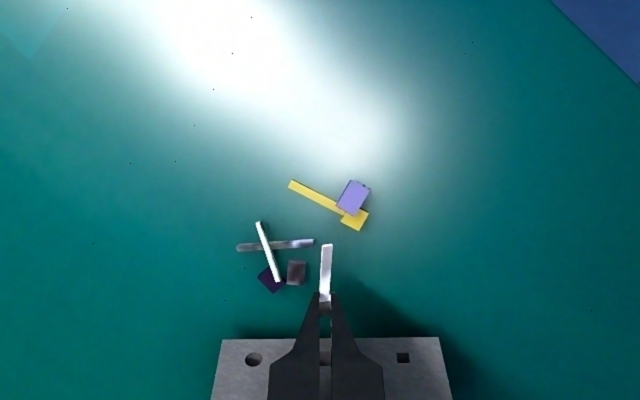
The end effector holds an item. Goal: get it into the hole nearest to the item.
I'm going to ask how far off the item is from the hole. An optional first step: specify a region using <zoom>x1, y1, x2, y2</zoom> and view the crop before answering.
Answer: <zoom>250, 230, 420, 400</zoom>
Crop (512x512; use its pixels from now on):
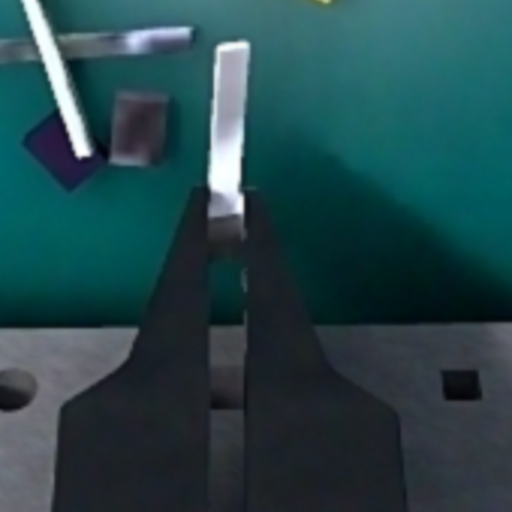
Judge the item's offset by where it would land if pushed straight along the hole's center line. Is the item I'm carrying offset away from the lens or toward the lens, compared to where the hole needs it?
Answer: It's offset away from the lens.
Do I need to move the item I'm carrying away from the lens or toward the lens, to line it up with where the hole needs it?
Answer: I need to move it toward the lens.
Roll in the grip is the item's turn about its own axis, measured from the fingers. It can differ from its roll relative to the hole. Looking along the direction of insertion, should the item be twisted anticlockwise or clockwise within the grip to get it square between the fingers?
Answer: clockwise
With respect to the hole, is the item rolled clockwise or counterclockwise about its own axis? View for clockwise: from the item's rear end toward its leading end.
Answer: counterclockwise
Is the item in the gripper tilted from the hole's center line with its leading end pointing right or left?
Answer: left
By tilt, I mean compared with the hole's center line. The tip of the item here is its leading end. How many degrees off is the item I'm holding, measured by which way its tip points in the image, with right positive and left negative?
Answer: -4°
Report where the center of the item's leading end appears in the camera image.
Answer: (221, 252)
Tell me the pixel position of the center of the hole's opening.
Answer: (235, 387)
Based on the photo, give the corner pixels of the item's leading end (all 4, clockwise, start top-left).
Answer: (186, 250), (249, 238), (256, 255), (193, 267)
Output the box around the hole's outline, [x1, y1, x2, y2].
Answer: [187, 365, 284, 409]
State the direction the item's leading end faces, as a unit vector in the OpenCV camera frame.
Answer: [-0.04, 0.82, 0.58]
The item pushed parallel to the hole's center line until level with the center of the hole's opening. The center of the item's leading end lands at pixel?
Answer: (223, 328)
